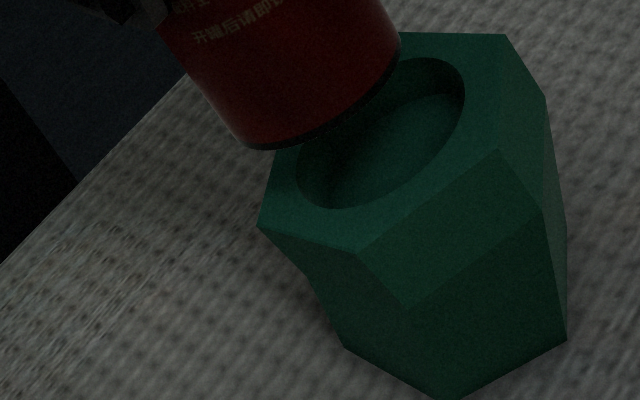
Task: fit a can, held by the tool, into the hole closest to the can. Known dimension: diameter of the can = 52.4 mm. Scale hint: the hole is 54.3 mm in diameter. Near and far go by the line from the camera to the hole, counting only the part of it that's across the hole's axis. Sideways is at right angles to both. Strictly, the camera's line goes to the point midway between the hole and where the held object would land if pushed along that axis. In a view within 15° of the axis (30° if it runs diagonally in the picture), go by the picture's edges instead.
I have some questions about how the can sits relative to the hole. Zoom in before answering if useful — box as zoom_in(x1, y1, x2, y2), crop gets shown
zoom_in(200, 0, 530, 330)
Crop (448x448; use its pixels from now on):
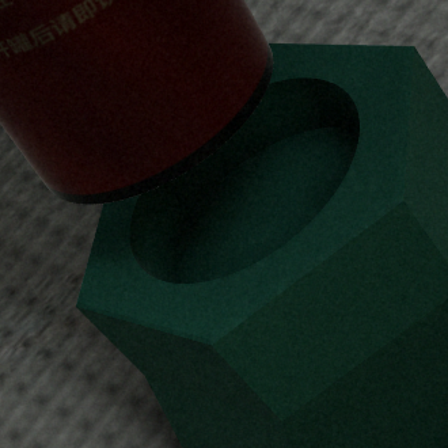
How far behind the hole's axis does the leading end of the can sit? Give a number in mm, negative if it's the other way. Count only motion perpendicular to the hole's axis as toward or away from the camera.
8.2
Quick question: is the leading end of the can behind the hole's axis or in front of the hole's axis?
Behind
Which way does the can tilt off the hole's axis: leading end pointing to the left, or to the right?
Left
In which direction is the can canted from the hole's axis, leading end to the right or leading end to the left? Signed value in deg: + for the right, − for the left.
-6.2
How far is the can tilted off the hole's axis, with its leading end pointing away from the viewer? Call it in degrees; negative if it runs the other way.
-1.0
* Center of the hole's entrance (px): (239, 176)
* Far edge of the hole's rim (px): (195, 124)
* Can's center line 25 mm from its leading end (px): (92, 15)
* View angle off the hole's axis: 56.5 degrees
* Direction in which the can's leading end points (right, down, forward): [0.48, 0.68, 0.56]
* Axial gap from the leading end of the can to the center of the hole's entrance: 18.9 mm
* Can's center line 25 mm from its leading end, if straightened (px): (82, 24)
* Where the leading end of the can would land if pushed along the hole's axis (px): (207, 175)
